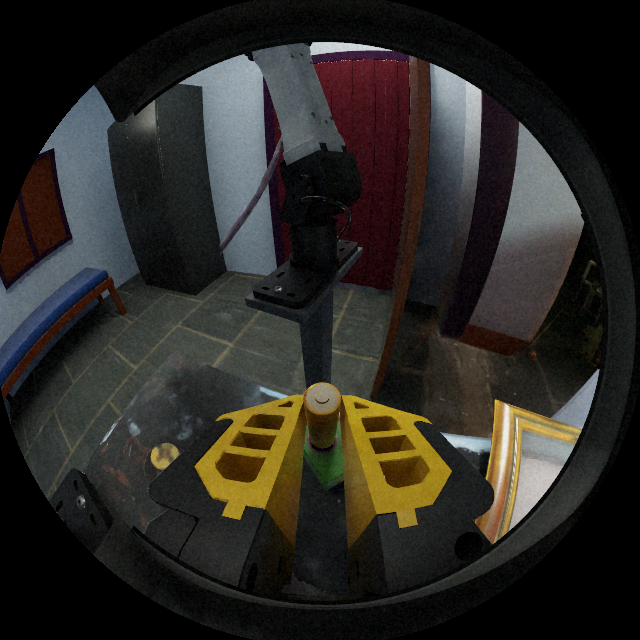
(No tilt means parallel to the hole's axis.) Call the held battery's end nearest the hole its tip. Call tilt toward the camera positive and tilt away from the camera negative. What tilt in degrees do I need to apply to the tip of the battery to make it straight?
+3°

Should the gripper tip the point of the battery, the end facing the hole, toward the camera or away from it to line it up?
Toward the camera
